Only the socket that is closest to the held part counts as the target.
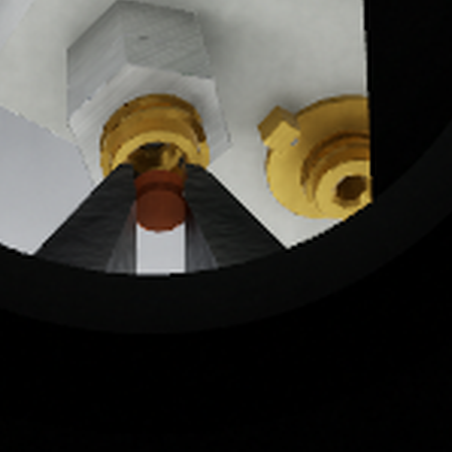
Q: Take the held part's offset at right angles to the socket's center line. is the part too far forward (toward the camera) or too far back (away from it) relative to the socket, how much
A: too far forward, 4.0 mm
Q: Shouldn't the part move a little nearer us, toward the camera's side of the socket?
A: No
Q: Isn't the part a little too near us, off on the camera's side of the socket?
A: Yes
